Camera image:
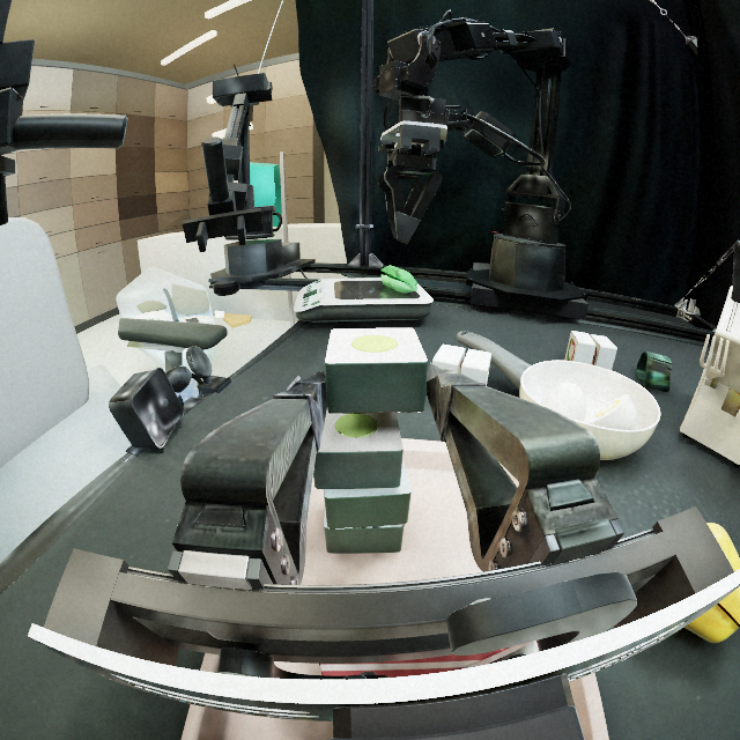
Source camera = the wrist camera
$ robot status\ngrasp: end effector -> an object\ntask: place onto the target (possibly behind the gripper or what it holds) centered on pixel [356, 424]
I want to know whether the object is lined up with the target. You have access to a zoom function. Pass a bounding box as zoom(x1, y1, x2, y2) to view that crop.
zoom(280, 310, 500, 530)
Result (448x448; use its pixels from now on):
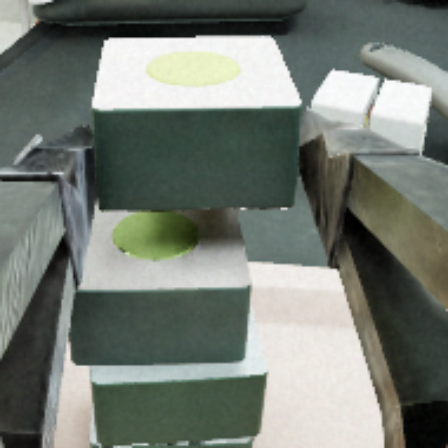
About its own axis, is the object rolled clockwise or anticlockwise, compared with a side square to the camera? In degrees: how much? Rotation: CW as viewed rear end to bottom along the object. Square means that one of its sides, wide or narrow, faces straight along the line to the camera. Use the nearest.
Anticlockwise, 3°
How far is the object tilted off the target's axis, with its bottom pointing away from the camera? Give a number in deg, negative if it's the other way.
-1
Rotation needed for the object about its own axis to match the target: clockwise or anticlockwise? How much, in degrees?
Anticlockwise, 1°
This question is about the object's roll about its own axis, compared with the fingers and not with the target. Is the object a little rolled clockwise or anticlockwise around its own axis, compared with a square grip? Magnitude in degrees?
Clockwise, 1°
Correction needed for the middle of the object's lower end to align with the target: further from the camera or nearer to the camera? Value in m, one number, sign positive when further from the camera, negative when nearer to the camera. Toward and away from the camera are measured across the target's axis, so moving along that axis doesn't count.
-0.0035
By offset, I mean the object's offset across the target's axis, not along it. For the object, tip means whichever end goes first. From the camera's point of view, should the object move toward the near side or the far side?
Toward the near side.
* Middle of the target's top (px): (155, 233)
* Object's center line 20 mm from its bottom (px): (193, 73)
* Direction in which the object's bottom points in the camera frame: [0.00, 0.90, 0.43]
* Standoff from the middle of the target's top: 0.0146 m
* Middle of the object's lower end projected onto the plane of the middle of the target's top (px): (191, 224)
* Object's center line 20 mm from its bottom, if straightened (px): (194, 74)
